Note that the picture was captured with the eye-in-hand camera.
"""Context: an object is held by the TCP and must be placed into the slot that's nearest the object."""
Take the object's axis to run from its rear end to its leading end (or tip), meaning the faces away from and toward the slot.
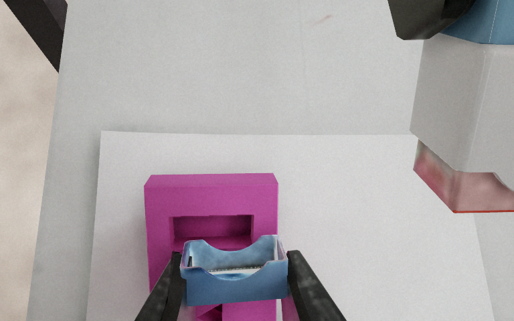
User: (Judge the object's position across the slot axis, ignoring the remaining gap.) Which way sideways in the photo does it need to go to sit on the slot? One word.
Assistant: left
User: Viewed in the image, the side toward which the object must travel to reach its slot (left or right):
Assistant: Left
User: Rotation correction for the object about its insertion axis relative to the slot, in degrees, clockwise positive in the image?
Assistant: +2
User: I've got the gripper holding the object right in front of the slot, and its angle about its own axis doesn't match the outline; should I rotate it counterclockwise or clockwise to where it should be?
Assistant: Rotate it 2° clockwise.
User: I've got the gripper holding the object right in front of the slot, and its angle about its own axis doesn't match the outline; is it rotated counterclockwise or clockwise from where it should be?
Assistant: It's rotated 2° counterclockwise from where it should be.
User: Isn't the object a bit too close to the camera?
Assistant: Yes
